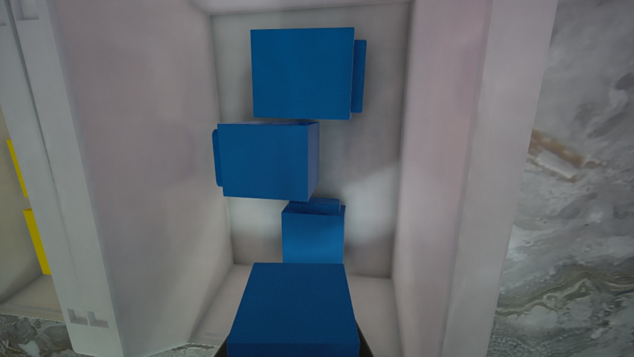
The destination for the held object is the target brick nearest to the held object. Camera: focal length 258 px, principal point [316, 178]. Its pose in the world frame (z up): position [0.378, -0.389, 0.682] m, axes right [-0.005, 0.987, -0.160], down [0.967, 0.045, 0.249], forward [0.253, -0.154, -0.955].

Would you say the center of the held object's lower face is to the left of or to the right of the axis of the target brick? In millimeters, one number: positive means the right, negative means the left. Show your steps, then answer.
Leading end at [298, 306], target brick at [311, 249]
Gap along the axis ≈ 37.7 mm
Pushed straight on, it lands at [315, 254]
Its miss has a component of 4.5 px to the right
Scale that way ≈ 1.94 px/mm
Offset = 4.5 / 1.94 = 2.3 mm
So: 2.3

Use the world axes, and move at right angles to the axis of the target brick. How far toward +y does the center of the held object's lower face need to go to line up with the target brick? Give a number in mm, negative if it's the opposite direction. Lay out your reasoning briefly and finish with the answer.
Move to the right ≈ -2.3 mm, along [0.28, 0.96, 0.00]
Move away from the viewer ≈ -2.1 mm, along [0.96, -0.28, 0.00]
y: -2.3 × 0.96 + -2.1 × -0.28 = -1.6 mm
So: -1.6

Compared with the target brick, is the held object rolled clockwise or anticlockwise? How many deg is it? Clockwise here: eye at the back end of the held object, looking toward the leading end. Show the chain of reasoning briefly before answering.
Across its leading end, its midline runs from [255, 306] to [340, 307]
Matched to the target brick, that would run from [255, 307] to [340, 306]
So it's rolled about 2° clockwise
So: clockwise, 2°

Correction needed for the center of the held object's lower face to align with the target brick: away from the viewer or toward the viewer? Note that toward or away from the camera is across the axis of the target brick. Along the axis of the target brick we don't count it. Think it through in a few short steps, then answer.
Leading end at [298, 306], target brick at [311, 249]
Gap along the axis ≈ 37.7 mm
Pushed straight on, it lands at [315, 254]
Its miss has a component of 3.5 px away from the viewer
Scale that way ≈ 1.7 px/mm
Offset = 3.5 / 1.7 = 2.1 mm
So: toward

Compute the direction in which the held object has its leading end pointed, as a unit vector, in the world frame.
[-0.04, -0.19, -0.98]

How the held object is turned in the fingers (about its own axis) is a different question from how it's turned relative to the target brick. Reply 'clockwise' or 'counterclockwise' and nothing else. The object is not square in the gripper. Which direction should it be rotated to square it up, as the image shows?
counterclockwise

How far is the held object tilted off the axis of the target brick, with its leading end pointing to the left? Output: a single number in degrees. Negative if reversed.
11

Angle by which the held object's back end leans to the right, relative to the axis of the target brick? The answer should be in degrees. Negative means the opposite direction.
11

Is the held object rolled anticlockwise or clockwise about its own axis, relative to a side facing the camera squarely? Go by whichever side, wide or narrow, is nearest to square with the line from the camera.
anticlockwise

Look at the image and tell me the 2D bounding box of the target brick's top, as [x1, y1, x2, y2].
[280, 211, 344, 285]

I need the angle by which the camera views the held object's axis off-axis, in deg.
43°

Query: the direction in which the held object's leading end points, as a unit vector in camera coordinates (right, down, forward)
[-0.03, -0.29, 0.96]

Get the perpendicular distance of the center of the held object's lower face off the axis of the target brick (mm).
3.1 mm
